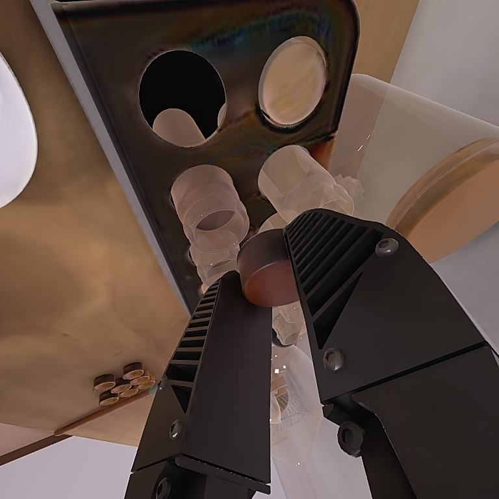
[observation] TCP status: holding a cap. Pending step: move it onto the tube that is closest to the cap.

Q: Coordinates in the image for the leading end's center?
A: [274, 256]

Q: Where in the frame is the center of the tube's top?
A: [220, 232]

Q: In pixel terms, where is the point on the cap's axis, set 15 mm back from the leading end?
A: [283, 286]

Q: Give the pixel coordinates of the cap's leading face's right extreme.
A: [311, 243]

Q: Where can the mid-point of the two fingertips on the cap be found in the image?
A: [275, 262]

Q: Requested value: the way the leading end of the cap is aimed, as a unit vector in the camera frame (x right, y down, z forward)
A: [-0.15, -0.72, 0.68]

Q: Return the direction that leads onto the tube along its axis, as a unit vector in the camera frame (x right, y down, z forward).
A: [-0.37, -0.70, 0.62]

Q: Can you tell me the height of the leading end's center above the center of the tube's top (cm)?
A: 1.5 cm

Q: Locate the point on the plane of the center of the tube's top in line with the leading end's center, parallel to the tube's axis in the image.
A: [259, 231]

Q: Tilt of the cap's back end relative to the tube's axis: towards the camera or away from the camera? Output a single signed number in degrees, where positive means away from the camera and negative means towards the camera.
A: -6

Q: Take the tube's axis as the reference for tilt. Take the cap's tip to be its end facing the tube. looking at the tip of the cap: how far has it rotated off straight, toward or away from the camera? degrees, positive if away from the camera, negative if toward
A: +6°

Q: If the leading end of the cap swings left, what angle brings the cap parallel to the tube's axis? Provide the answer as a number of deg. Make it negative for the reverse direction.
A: 12

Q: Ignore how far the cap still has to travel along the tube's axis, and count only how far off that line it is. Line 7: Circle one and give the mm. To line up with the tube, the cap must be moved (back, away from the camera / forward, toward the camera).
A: Forward, toward the camera, 11 mm

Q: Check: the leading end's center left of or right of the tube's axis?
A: right

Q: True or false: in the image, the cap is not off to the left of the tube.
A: True
